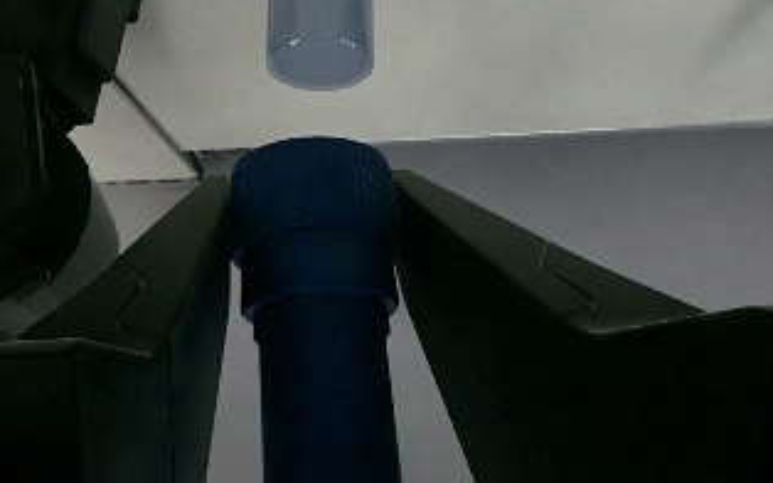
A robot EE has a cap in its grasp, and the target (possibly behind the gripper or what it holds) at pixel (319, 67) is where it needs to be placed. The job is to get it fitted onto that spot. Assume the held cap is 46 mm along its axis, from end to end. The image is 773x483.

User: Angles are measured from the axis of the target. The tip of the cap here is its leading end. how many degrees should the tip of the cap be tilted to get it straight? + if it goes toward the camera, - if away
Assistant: +5°
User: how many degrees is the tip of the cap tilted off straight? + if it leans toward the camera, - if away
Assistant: -5°
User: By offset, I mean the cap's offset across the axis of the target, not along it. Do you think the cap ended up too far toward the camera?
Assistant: No
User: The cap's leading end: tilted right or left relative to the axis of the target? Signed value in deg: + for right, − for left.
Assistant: -5
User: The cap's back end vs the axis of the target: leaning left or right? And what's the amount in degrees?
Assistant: Right, 5°
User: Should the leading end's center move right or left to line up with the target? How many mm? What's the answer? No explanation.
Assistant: Right, 2 mm
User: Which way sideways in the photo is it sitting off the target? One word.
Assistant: left
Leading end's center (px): (309, 174)
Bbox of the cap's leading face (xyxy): [229, 134, 390, 207]
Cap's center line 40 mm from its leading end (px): (331, 466)
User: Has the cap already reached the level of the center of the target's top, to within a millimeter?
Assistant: No
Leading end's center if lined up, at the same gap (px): (319, 168)
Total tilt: 7°
